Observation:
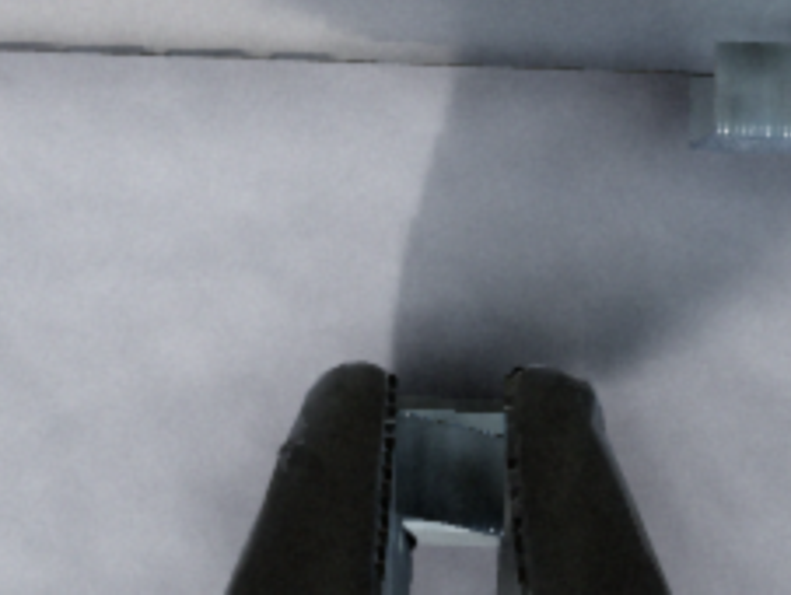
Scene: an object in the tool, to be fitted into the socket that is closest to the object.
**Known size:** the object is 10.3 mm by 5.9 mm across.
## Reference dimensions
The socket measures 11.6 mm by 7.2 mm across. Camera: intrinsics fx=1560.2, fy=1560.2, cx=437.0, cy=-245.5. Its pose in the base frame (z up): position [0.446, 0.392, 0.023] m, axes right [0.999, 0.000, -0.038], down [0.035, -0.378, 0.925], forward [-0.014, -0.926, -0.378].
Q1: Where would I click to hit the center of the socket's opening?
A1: [417, 468]
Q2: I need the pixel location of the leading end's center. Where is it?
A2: [443, 471]
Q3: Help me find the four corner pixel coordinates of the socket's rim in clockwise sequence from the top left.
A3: [333, 406], [505, 413], [503, 532], [327, 526]
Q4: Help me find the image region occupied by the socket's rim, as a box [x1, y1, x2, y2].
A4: [327, 406, 505, 532]
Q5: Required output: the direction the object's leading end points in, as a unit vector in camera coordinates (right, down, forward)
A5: [-0.01, 0.38, 0.92]
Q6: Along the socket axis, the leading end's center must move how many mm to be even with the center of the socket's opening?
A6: Can't tell exactly when looking along the axis: about 0 to 5 mm. A side view would settle it.
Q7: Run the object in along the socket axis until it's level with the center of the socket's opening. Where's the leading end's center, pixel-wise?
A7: [443, 470]
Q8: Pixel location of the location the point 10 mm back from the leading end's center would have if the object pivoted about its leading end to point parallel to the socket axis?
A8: [444, 479]
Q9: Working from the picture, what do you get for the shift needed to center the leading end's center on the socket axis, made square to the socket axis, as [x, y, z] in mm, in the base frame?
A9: [-1.8, 0.0, -0.1]
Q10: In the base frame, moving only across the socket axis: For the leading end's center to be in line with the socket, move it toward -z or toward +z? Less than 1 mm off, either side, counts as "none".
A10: none
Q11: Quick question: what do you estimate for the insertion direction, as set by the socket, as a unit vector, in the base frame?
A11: [0.00, -1.00, 0.00]
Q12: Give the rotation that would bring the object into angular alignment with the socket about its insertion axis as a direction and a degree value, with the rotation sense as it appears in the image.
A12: anticlockwise 10 deg
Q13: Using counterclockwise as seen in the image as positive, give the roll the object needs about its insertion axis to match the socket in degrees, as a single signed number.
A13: 10
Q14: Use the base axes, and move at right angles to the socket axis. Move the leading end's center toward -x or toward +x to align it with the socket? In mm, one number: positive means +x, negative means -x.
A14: -1.8
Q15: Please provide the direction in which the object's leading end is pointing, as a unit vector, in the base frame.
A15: [-0.01, -1.00, 0.00]
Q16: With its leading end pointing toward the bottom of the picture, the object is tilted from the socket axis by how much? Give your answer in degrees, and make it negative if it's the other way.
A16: 0
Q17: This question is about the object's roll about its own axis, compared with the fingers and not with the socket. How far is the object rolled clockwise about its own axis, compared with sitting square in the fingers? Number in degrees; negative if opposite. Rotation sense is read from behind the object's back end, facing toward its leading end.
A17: 11
